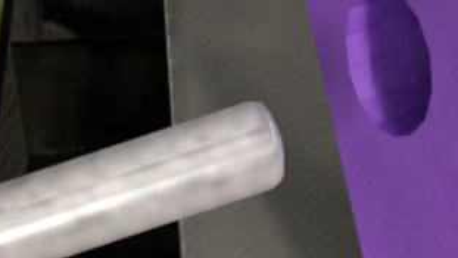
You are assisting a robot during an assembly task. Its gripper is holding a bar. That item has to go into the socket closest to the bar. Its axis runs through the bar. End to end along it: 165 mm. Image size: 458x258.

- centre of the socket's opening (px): (386, 63)
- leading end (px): (272, 141)
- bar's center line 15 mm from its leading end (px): (134, 185)
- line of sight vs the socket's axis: 59°
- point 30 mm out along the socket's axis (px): (113, 158)
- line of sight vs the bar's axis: 74°
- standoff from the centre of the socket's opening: 12.3 mm
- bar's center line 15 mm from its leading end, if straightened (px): (140, 188)
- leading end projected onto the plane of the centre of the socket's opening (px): (376, 103)
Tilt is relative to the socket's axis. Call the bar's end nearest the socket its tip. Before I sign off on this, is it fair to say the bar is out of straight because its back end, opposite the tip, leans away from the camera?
Yes
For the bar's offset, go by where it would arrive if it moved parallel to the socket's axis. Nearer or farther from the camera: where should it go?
nearer
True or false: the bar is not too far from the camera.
False
